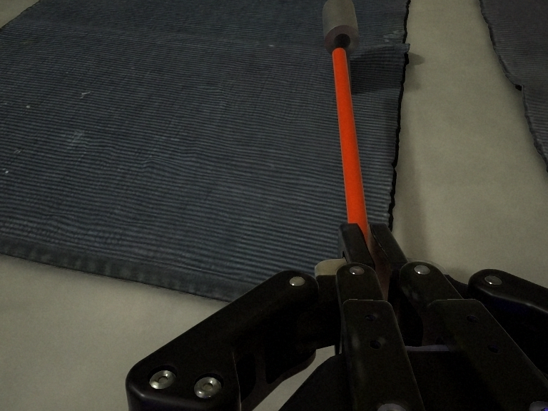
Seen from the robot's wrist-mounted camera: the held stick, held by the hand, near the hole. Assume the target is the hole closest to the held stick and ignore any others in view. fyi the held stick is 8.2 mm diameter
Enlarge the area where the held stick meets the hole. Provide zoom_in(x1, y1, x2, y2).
zoom_in(300, 0, 400, 100)
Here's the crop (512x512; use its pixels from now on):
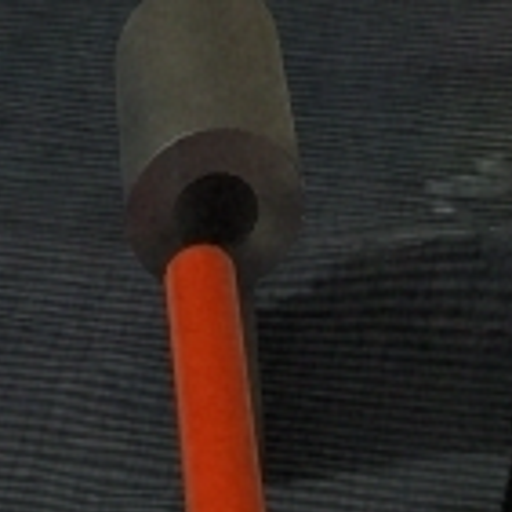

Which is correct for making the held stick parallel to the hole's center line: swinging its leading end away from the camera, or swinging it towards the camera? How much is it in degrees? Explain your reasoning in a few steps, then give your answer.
If it were straight, the held stick would be seen about 30° from end-on
It's seen about 35° from end-on
Its tail end leans 35 - 30 = 5° away from the camera, so its leading end points towards the camera
Answer: away, 5 deg

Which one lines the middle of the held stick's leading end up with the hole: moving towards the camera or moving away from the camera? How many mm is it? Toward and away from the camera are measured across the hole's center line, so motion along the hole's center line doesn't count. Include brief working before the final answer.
Leading end at x=199, y=273, hole at x=215, y=214
Gap along the axis ≈ 11.6 mm
Pushed straight in, it lands at x=194, y=222
Its miss has a component of 4.0 px away from the camera
Scale that way ≈ 7.75 px/mm
Offset = 4.0 / 7.75 = 0.5 mm
Answer: towards, 0.5 mm
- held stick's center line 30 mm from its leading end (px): x=217, y=439
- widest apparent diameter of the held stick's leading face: 72 px
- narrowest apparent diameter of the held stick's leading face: 60 px
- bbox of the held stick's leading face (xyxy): [164, 242, 234, 304]
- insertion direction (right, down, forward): [0.04, -0.77, 0.64]
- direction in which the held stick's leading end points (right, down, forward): [0.02, -0.81, 0.59]
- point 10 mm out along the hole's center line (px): x=220, y=258
